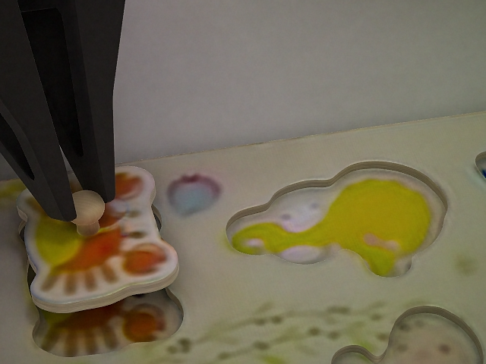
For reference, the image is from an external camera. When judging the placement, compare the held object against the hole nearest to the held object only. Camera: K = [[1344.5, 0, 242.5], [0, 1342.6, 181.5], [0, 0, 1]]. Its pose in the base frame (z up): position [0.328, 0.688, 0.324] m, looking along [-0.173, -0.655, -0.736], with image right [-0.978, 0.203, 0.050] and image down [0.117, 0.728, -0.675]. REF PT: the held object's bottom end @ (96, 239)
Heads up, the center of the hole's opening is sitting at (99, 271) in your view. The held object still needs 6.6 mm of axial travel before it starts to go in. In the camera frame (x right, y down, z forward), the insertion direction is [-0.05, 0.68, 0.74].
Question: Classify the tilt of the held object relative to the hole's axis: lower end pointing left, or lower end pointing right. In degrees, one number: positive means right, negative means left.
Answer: +6
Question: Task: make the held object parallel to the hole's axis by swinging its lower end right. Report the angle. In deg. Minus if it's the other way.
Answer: -6
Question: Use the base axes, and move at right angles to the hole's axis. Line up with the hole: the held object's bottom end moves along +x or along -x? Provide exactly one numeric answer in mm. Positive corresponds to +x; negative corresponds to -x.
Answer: 0
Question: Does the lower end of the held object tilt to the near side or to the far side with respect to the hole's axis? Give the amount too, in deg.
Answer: 9 degrees to the near side
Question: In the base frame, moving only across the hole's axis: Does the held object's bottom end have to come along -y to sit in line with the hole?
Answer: No
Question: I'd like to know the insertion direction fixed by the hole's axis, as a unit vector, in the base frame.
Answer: [0.00, 0.00, -1.00]
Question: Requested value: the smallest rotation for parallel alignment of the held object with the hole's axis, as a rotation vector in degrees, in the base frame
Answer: [-9, -5, 0]
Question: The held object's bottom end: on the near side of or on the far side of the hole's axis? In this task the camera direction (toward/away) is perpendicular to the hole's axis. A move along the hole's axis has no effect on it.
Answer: Far side
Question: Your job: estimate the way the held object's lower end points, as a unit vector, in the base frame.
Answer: [-0.08, 0.16, -0.98]
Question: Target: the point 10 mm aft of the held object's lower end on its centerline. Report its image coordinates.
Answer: (91, 213)
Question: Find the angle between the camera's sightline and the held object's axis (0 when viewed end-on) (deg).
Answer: 49
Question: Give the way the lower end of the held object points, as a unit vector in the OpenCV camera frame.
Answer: [0.07, 0.77, 0.63]
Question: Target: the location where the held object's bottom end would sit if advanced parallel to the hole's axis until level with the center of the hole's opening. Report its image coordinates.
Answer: (97, 253)
